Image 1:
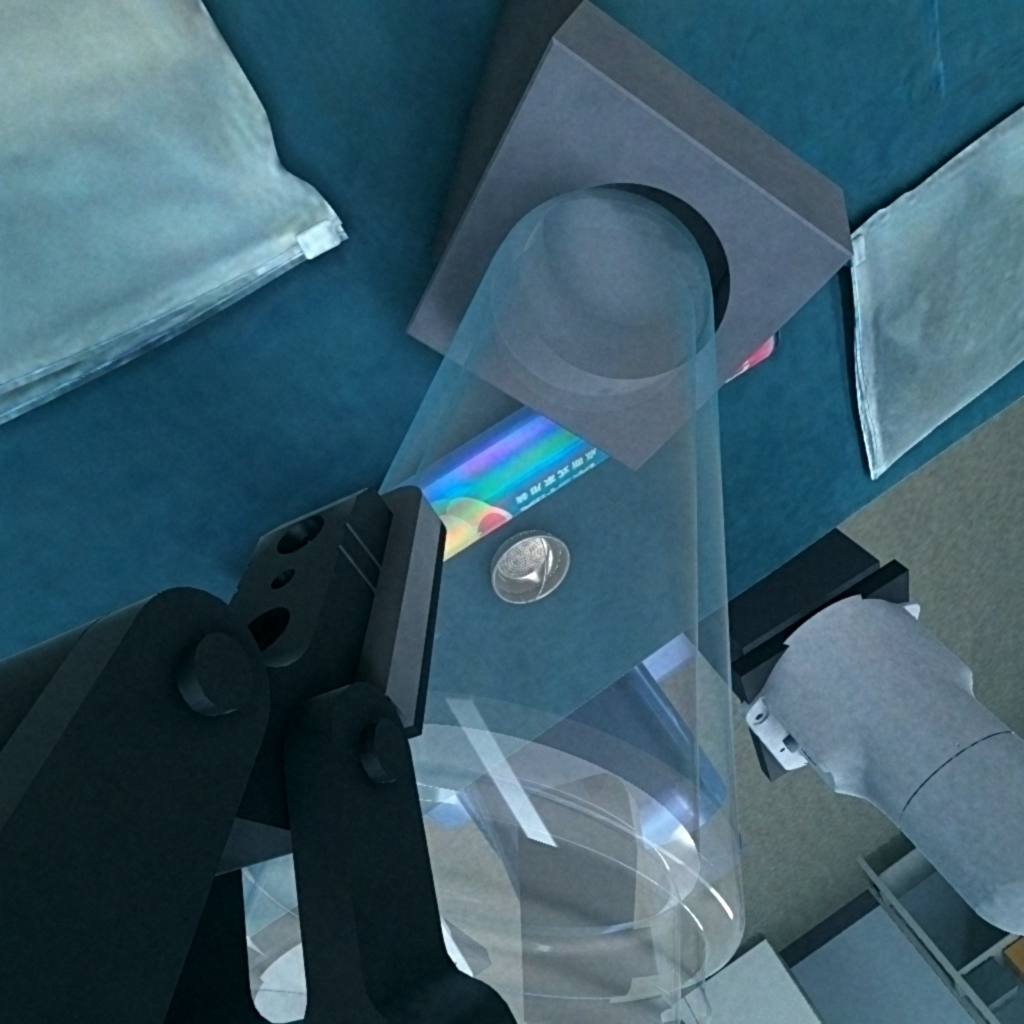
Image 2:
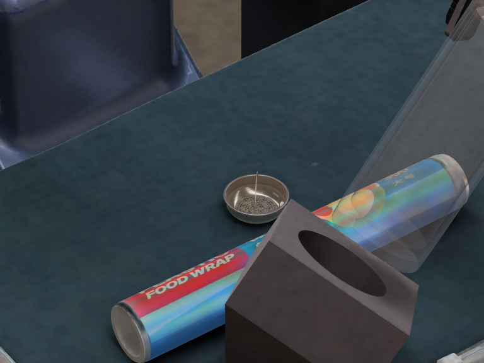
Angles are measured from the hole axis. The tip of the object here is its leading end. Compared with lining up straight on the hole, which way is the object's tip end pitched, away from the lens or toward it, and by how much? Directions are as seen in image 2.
Away from the lens, 4.5°
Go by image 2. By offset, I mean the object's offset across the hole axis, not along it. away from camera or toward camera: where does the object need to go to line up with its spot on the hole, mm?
away from camera, 5 mm
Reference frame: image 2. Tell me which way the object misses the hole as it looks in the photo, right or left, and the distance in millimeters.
Right, 9 millimeters
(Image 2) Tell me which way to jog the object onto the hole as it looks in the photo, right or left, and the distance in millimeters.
Left, 9 millimeters
